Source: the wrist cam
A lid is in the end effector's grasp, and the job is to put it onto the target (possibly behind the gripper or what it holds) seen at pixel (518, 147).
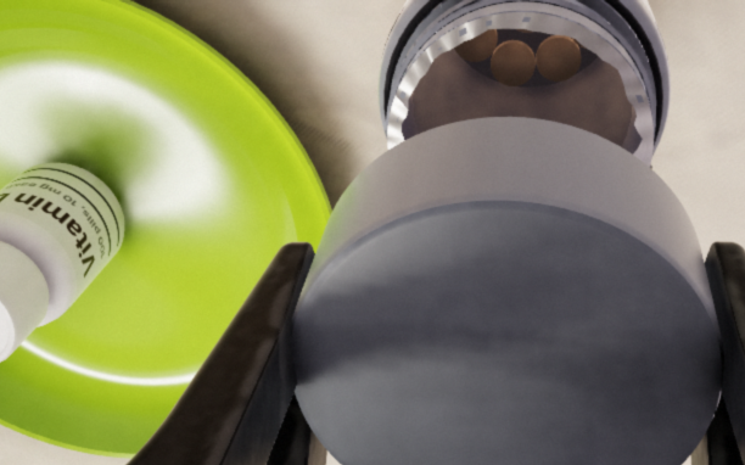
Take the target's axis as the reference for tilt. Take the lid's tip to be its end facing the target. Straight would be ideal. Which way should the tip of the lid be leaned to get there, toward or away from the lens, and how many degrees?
Away from the lens, 5°

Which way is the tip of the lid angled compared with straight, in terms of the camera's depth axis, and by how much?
Toward the camera, 5°

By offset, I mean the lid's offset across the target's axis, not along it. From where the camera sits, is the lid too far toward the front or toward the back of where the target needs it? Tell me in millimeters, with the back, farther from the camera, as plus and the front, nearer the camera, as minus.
+7.8 mm

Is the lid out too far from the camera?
Yes

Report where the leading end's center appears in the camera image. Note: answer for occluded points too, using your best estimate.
(507, 293)

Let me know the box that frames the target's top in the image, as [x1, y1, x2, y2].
[386, 12, 655, 264]

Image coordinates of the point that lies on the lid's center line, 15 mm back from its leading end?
(502, 370)

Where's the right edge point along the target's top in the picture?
(654, 156)

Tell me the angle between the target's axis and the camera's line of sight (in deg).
22 degrees

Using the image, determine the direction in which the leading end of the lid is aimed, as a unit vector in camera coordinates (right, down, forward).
[0.08, -0.58, 0.81]

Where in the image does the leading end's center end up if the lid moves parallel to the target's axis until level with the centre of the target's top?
(515, 194)
